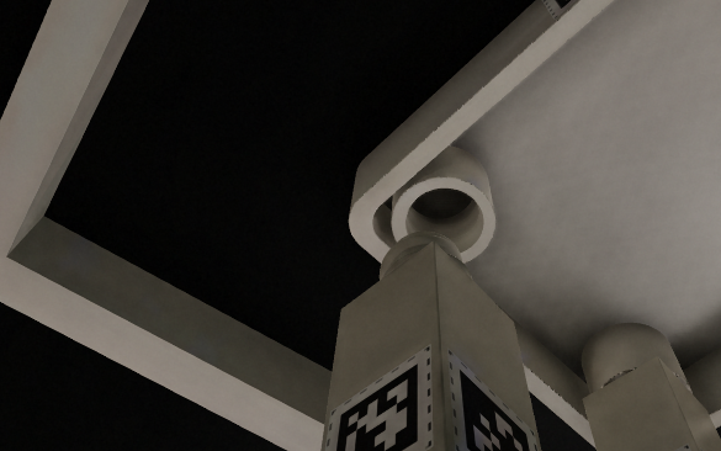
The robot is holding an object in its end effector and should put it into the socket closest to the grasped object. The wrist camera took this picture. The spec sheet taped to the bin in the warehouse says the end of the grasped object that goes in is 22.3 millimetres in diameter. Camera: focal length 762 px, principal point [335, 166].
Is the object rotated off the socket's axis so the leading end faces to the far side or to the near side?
Far side
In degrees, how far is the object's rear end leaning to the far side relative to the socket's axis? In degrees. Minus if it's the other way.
-2
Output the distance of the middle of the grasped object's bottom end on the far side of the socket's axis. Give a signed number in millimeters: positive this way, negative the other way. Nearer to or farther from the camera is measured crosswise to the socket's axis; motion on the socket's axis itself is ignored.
-6
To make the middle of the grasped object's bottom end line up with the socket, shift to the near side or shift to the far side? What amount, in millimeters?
Far side, 6 mm
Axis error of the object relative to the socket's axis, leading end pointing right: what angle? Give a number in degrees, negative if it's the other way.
-1
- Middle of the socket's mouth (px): [444, 223]
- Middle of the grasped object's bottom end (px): [424, 261]
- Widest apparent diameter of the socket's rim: 77 px
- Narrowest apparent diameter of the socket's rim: 66 px
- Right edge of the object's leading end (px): [461, 260]
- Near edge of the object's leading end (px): [423, 229]
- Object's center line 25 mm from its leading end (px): [426, 313]
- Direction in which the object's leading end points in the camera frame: [0.09, -0.40, 0.91]
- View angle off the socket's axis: 29 degrees
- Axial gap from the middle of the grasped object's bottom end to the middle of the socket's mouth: 33 mm
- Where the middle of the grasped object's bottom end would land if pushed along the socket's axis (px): [424, 205]
